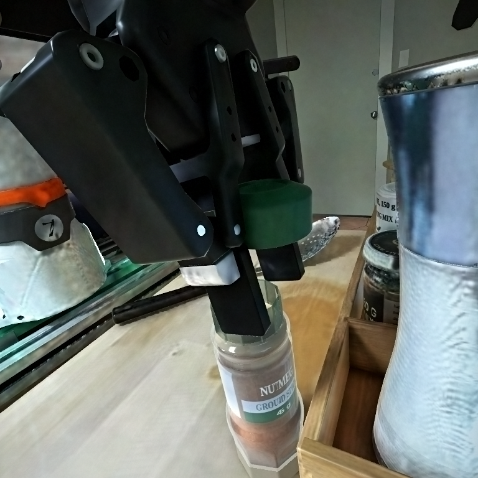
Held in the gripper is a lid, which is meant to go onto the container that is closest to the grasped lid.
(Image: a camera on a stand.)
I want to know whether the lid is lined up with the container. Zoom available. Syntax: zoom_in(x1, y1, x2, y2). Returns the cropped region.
zoom_in(150, 160, 350, 360)
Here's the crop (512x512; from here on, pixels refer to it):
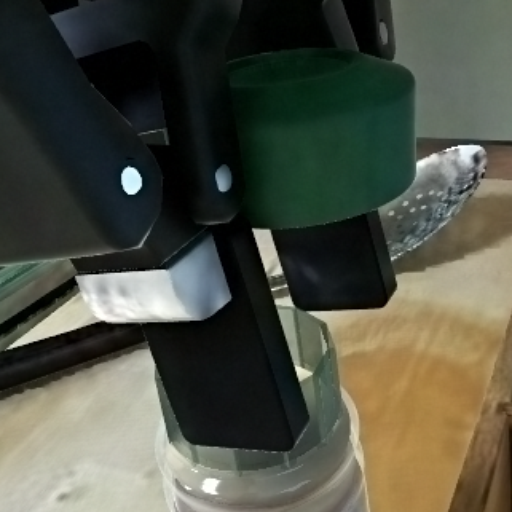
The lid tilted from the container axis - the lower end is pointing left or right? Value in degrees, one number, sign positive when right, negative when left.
-1
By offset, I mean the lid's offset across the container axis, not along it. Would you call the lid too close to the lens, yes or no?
Yes
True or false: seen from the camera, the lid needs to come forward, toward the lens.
False
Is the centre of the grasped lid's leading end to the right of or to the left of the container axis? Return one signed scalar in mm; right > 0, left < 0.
13.7
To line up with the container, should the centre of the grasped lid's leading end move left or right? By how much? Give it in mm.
Left, 13.7 mm
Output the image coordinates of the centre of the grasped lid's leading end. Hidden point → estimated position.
(295, 180)
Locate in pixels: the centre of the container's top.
(243, 350)
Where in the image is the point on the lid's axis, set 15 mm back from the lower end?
(285, 93)
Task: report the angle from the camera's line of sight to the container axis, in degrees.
57°
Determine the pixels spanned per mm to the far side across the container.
2.9
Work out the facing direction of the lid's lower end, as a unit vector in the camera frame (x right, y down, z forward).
[0.14, 0.92, 0.37]
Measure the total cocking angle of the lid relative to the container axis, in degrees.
1°
